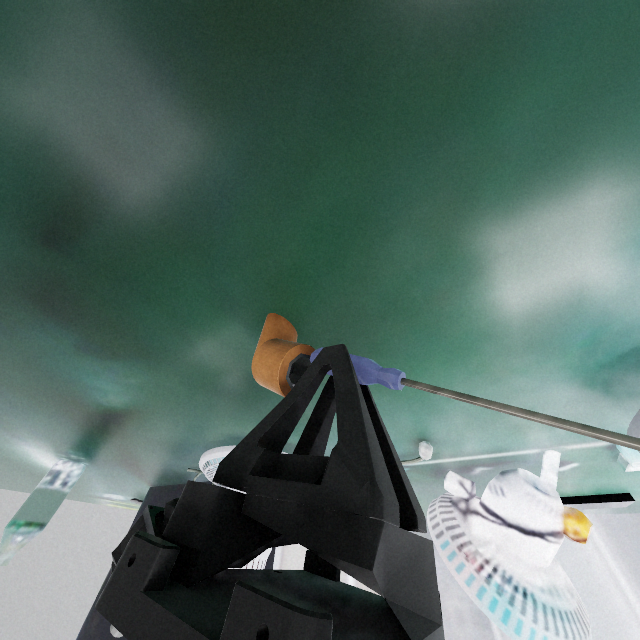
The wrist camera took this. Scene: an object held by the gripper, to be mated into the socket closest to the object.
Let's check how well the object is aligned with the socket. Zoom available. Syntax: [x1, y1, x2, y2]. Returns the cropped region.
[280, 300, 410, 430]
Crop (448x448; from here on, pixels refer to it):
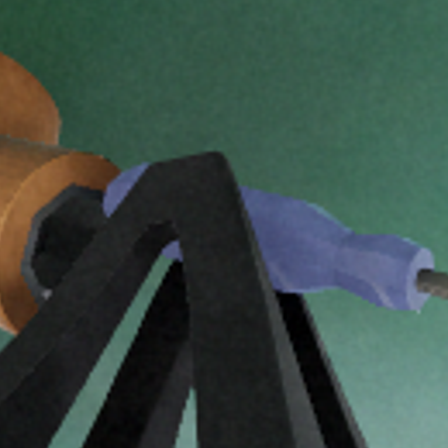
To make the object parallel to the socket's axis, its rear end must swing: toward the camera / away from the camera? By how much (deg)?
toward, 1°
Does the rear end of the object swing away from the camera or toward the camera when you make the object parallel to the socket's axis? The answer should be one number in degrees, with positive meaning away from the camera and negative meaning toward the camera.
-1
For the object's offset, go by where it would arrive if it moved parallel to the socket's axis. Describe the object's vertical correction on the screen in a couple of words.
Move it down
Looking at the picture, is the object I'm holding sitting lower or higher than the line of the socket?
higher
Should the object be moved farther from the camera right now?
No
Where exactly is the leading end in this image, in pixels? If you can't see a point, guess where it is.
[121, 199]
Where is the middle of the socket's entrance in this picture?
[74, 248]
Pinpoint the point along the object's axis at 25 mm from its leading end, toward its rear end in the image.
[227, 227]
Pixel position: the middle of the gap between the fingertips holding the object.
[210, 189]
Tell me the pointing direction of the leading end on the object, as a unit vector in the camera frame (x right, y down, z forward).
[-0.72, -0.07, 0.69]
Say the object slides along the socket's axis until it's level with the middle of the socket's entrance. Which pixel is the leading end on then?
[114, 197]
